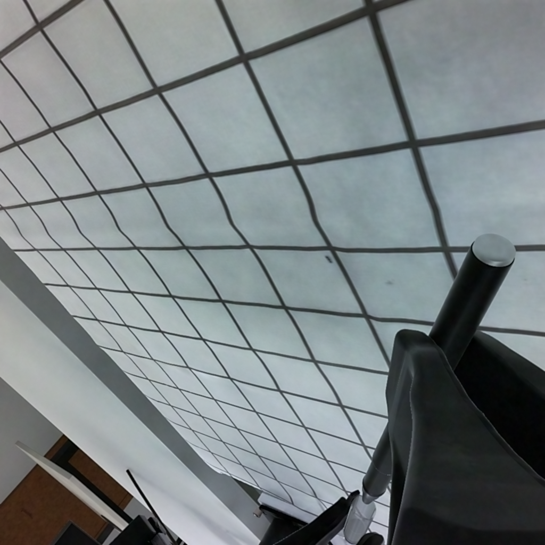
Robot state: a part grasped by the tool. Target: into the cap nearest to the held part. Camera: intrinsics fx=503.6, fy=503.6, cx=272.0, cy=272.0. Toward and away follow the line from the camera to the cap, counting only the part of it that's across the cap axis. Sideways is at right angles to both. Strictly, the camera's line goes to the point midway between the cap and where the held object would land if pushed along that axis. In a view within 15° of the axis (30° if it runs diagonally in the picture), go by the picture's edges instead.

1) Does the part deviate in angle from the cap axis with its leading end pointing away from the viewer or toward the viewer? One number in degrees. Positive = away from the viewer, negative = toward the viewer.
-4
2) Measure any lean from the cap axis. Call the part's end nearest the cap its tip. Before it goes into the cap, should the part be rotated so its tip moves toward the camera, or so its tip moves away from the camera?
It should be rotated so its tip moves away from the camera.
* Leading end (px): (366, 499)
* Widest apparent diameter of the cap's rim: 25 px
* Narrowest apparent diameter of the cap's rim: 22 px
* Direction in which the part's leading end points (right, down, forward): [-0.04, 0.68, 0.73]
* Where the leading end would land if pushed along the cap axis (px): (363, 508)
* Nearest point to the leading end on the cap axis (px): (367, 499)
